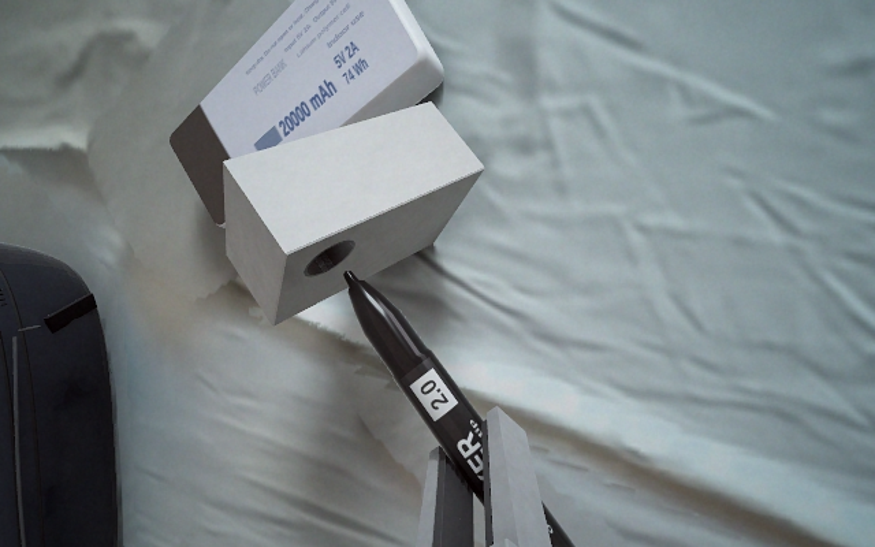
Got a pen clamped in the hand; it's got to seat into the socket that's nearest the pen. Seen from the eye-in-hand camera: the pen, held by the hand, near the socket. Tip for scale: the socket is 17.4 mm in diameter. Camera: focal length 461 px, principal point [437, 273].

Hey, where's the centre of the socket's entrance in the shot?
[330, 258]

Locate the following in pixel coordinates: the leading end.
[344, 270]

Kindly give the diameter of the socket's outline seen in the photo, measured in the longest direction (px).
54 px

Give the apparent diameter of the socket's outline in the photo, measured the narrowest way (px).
18 px

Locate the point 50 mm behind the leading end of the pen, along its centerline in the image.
[435, 395]

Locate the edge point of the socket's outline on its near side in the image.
[324, 251]

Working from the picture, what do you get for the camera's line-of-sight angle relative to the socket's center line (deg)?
70 deg

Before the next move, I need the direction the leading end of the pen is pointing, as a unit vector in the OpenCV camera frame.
[-0.60, -0.78, 0.18]

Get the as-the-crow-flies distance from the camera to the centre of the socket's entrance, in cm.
15.8 cm

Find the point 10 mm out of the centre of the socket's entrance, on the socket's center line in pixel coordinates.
[346, 282]

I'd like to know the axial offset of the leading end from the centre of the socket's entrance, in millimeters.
6.3 mm

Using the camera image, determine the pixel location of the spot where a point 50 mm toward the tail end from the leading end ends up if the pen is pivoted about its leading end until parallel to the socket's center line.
[433, 397]

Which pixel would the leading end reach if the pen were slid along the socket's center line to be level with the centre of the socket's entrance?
[334, 255]

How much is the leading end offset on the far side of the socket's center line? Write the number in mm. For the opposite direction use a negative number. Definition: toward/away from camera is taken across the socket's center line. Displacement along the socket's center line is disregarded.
-0.2

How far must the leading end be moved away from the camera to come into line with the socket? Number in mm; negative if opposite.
0.2

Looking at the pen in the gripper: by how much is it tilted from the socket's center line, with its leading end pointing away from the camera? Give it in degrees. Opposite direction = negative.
0

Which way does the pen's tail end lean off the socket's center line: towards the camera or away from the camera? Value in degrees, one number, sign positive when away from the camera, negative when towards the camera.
0

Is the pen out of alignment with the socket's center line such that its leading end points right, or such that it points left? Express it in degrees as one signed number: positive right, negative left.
-1

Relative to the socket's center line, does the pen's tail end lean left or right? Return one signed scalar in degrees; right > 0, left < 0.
1
